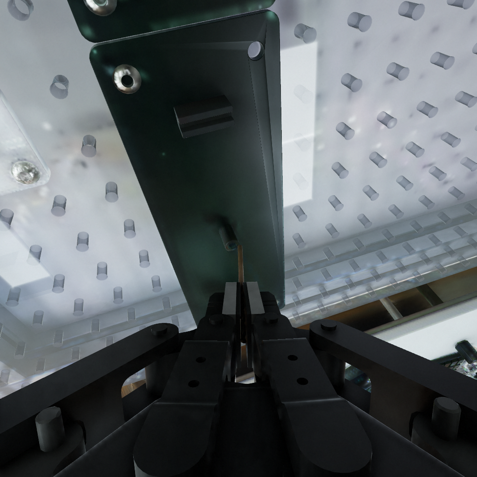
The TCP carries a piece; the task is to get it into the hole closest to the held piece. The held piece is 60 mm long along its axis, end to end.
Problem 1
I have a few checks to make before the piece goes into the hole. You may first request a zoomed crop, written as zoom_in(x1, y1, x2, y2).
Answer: zoom_in(190, 200, 290, 300)
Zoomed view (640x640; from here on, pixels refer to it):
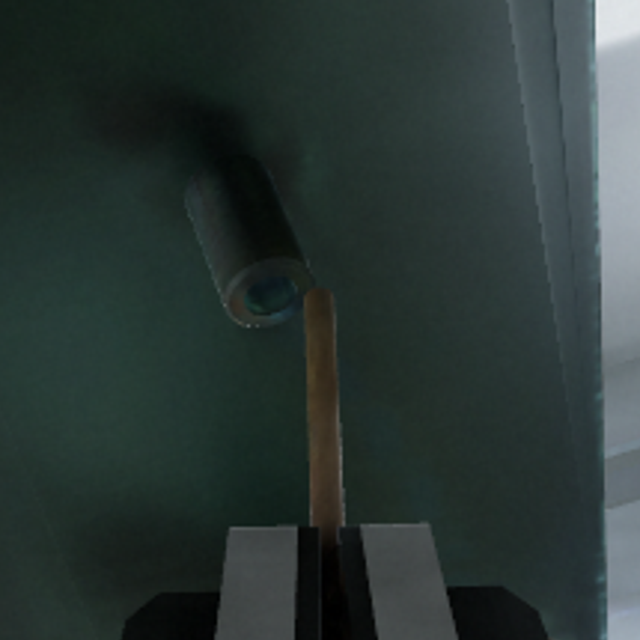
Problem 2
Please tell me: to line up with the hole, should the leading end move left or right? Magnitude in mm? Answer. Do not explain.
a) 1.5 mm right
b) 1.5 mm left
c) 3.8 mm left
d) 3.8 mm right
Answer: c
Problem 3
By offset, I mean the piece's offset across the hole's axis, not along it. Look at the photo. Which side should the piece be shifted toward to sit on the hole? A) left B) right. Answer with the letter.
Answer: A
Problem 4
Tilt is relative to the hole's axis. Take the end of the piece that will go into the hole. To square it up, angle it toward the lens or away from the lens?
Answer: Toward the lens
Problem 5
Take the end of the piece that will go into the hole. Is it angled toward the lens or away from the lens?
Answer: Away from the lens
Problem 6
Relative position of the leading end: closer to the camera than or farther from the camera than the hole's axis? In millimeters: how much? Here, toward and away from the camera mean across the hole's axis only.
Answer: Farther, 1.6 mm
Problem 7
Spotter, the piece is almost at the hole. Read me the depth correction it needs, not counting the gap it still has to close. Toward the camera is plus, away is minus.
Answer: +1.6 mm
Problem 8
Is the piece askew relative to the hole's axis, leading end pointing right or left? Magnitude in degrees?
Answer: Right, 13.4 degrees
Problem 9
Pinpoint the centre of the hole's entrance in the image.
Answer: (270, 295)
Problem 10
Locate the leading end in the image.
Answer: (319, 296)
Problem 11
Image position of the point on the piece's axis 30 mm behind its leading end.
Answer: (328, 559)
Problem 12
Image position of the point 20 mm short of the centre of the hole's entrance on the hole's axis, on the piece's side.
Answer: (340, 470)
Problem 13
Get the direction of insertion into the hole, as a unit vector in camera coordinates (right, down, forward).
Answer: [-0.28, -0.66, 0.69]
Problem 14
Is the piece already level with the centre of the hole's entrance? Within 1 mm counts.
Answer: Yes
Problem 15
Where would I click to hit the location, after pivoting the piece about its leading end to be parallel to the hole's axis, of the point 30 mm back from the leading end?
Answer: (435, 569)
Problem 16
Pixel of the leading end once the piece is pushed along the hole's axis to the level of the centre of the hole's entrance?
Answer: (316, 291)
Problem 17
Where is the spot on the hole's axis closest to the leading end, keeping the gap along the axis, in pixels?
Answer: (272, 301)
